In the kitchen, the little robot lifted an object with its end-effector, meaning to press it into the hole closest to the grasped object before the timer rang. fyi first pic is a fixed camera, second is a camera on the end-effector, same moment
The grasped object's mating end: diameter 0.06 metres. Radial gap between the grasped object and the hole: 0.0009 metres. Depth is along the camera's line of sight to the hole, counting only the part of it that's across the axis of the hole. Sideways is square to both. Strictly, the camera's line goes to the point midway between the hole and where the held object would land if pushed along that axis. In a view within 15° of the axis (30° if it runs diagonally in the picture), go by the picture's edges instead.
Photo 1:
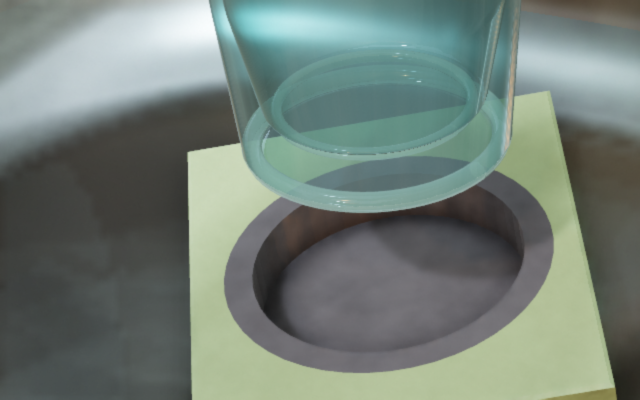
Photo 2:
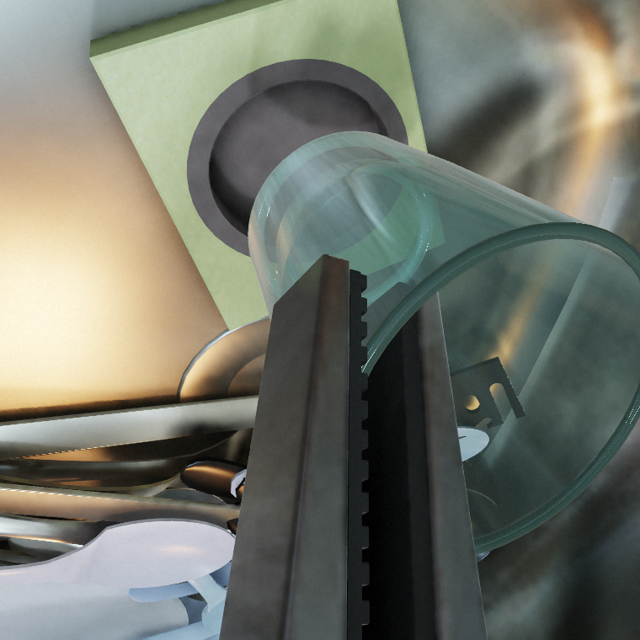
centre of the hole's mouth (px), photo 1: [387, 259]
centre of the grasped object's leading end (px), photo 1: [377, 145]
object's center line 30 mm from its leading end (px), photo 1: [368, 22]
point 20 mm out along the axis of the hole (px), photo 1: [373, 189]
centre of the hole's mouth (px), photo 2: [305, 169]
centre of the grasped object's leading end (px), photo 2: [344, 224]
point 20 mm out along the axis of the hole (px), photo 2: [320, 196]
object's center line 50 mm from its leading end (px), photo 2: [418, 302]
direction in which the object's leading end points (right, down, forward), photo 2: [-0.46, -0.38, 0.80]
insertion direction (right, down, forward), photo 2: [-0.39, -0.50, 0.77]
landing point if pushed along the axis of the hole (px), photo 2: [315, 175]
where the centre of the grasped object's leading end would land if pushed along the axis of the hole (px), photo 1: [401, 266]

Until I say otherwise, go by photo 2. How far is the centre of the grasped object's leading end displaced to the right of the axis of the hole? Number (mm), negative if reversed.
2

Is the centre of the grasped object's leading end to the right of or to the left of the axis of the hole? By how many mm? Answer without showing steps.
right, 2 mm

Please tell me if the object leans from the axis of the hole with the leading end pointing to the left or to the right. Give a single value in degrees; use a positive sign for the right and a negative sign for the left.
-7

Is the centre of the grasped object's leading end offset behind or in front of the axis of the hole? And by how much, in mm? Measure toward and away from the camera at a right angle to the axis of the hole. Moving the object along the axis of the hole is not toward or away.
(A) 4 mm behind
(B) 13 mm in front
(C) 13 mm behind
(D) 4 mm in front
A

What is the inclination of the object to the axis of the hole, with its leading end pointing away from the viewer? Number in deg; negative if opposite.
5

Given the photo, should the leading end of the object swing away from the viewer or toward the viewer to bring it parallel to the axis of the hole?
toward

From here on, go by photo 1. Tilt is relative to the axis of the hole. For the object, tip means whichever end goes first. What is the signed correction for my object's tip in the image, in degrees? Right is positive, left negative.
6°

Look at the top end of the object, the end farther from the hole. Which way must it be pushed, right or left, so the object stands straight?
Left
